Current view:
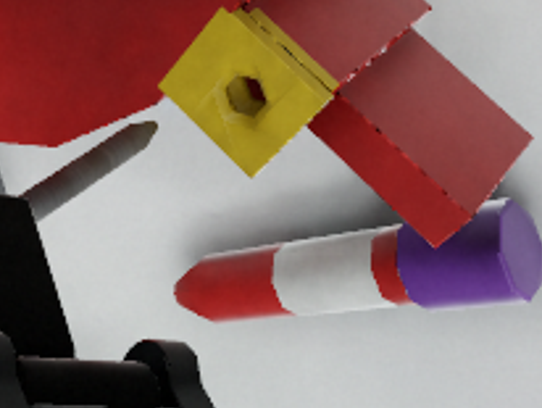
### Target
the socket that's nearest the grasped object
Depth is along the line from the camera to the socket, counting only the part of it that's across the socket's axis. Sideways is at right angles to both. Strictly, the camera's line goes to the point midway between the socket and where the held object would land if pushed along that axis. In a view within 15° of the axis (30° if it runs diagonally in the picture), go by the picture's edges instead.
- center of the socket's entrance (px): [241, 99]
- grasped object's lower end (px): [154, 124]
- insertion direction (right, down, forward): [0.61, -0.38, 0.69]
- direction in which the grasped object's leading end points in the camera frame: [0.61, -0.36, 0.71]
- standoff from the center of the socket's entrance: 0.0143 m
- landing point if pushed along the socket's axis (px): [203, 90]
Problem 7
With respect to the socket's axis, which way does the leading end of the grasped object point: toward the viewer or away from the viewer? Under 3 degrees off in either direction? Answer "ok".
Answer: ok
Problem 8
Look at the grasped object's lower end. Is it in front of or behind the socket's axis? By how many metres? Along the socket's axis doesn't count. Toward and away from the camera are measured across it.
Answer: behind, 0.0043 m
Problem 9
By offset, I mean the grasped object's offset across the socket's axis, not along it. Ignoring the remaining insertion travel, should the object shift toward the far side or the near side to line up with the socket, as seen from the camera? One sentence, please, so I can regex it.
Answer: It should shift toward the near side.
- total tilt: 1 degree
